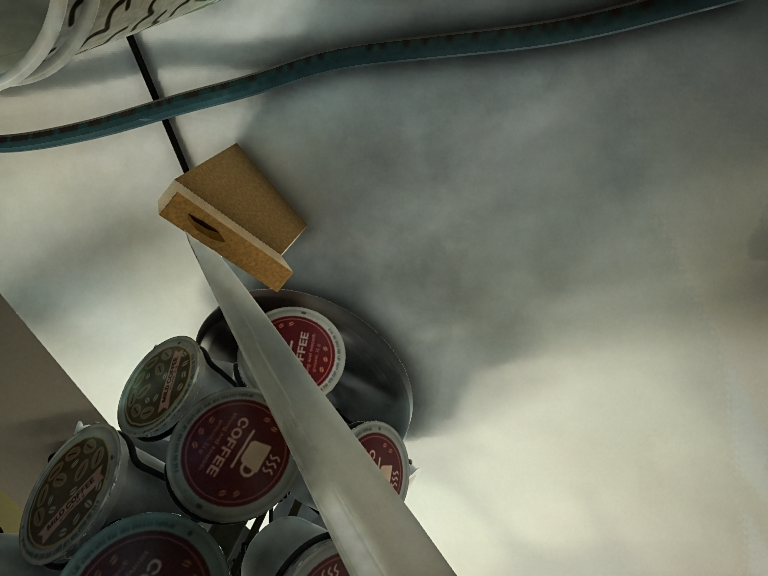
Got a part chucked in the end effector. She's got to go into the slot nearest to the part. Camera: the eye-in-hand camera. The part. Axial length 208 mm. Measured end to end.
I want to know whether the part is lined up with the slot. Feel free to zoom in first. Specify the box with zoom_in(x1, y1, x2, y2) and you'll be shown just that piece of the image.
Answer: zoom_in(120, 170, 270, 320)
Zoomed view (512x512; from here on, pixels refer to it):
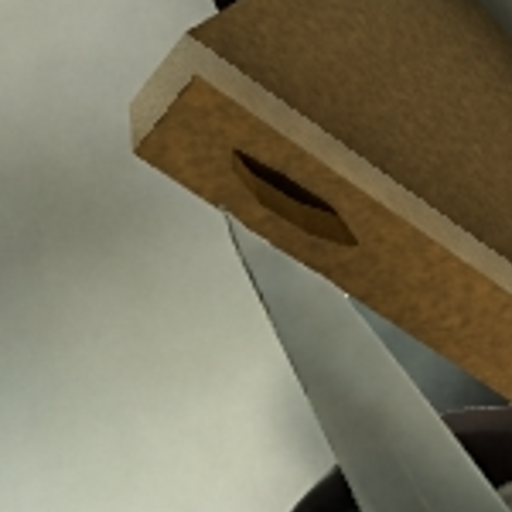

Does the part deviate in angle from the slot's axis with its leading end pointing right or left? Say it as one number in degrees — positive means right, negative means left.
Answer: -4

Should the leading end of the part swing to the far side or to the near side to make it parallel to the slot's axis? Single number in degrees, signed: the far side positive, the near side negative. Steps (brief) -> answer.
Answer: If it were straight, the part would be seen about 18° from end-on
It's seen about 22° from end-on
Its tail end leans 22 - 18 = 4° to the far side, so its leading end points to the near side
So: 4

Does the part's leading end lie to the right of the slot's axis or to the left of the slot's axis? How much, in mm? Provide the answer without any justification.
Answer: left, 2.9 mm

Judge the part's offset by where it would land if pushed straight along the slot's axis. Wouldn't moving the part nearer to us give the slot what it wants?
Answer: No

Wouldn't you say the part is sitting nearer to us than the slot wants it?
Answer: Yes
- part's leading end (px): (280, 252)
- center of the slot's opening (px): (292, 203)
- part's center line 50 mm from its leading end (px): (398, 462)
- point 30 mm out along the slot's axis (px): (321, 282)
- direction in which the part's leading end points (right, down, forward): [-0.47, -0.41, 0.78]
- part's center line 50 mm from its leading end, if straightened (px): (337, 438)
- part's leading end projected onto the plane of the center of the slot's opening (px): (260, 190)
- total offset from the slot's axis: 3.8 mm
